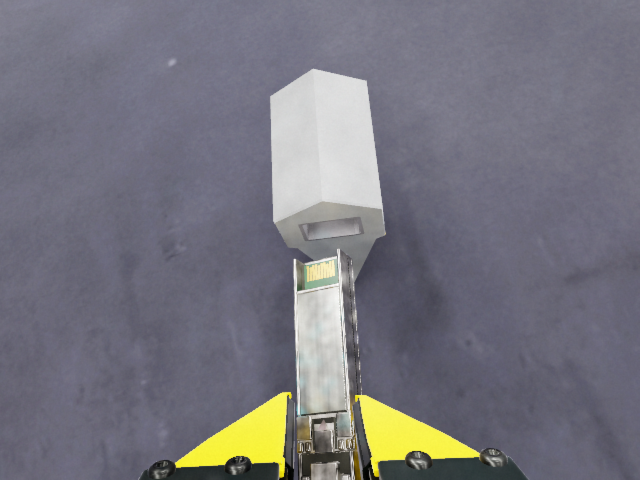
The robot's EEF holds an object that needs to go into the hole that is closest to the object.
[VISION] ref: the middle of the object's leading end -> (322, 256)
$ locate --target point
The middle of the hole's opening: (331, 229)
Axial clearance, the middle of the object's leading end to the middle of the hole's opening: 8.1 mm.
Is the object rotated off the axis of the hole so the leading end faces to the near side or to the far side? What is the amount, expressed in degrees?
0°
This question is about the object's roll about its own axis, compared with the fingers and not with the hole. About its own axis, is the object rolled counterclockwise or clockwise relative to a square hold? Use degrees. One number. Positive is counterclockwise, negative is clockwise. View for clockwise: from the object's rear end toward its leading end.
27
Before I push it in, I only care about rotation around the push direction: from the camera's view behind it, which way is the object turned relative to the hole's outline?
Counterclockwise
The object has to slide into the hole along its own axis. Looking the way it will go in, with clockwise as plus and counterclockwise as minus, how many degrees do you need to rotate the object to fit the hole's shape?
+17°
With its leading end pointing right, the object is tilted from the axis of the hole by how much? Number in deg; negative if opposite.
1
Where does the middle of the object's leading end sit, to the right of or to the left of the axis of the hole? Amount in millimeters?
left, 3 mm
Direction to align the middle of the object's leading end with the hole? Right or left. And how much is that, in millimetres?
right, 3 mm
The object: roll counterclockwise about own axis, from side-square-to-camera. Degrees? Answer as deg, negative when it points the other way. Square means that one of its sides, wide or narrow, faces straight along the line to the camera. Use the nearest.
25
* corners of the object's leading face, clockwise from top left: (292, 256), (339, 245), (352, 256), (306, 266)
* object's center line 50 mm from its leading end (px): (333, 463)
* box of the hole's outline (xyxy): [301, 217, 360, 240]
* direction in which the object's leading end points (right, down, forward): [-0.04, -0.91, 0.42]
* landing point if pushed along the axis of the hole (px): (320, 229)
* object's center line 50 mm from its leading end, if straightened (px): (336, 463)
